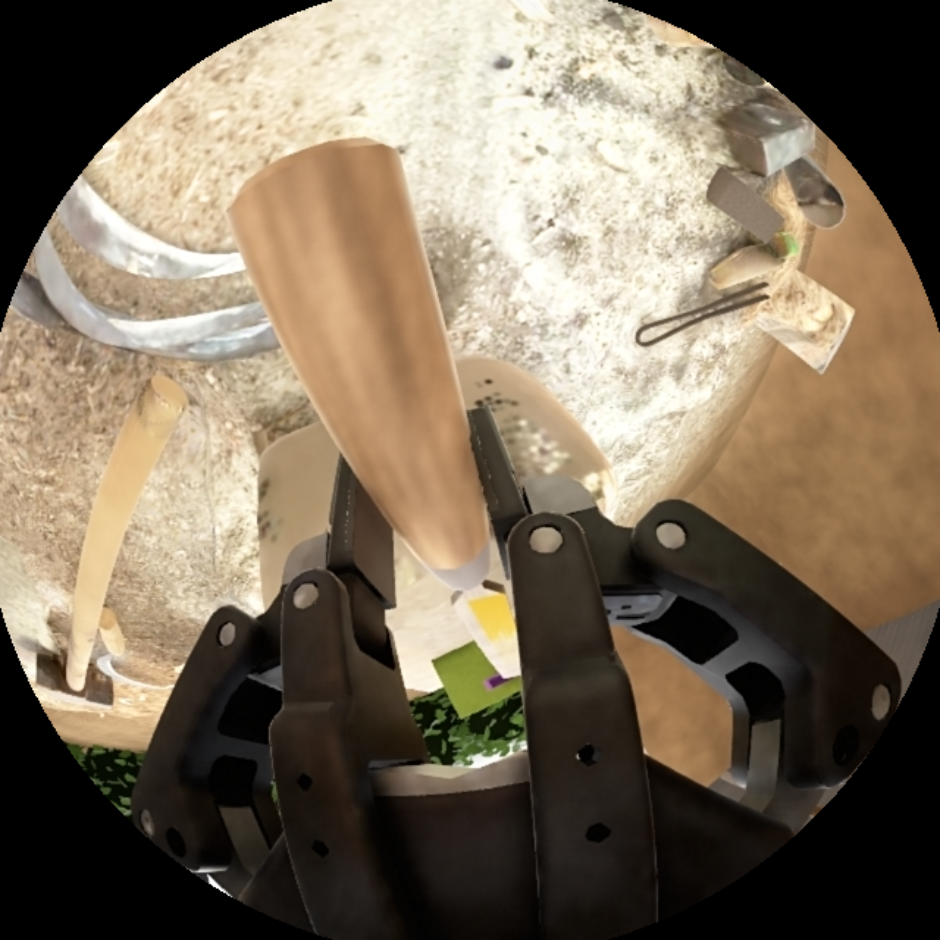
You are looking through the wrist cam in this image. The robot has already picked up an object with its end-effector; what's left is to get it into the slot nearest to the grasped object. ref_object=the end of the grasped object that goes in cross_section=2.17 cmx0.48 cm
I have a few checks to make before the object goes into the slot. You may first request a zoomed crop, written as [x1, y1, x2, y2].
[430, 610, 580, 760]
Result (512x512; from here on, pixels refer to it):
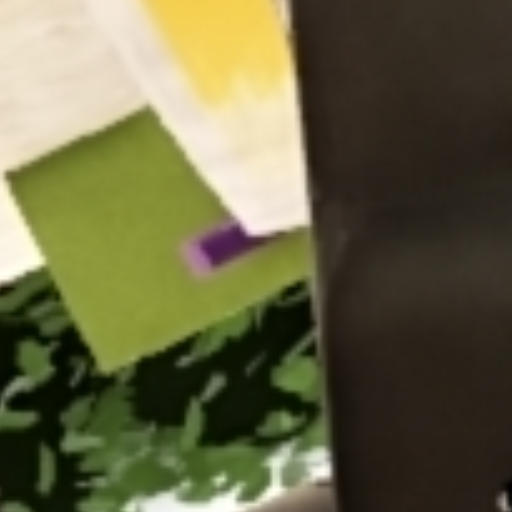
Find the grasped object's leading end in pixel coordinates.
(292, 218)
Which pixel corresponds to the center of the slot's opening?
(241, 235)
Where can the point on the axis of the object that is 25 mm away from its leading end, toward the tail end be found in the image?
(282, 198)
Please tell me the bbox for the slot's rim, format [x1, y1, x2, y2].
[186, 196, 296, 273]
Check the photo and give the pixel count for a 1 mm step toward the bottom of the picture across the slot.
3.9
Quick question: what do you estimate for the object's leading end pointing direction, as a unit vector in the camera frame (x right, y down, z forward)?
[0.21, 0.70, 0.68]
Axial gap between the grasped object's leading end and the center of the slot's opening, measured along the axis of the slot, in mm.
Can't tell exactly when looking along the axis: about 0 to 21 mm. A side view would settle it.
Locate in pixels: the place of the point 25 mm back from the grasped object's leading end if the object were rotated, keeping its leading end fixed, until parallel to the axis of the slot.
(289, 217)
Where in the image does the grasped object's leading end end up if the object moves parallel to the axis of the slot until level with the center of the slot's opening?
(292, 218)
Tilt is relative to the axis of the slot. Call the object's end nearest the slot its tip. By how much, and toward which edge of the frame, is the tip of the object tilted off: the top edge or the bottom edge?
10° toward the bottom edge
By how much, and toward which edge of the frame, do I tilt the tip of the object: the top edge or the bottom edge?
10° toward the top edge
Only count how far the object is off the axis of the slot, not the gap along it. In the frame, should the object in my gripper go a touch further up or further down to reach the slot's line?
down
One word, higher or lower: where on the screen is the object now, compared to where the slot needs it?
higher
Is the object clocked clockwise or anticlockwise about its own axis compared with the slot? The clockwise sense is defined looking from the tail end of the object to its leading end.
Clockwise
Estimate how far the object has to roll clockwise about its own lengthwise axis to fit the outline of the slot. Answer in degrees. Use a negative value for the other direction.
-16
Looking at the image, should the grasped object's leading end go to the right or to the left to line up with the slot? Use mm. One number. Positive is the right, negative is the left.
-12.5
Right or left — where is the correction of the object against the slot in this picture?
Left
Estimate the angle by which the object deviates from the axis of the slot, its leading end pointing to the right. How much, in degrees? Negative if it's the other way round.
3
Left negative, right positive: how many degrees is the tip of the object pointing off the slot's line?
3°
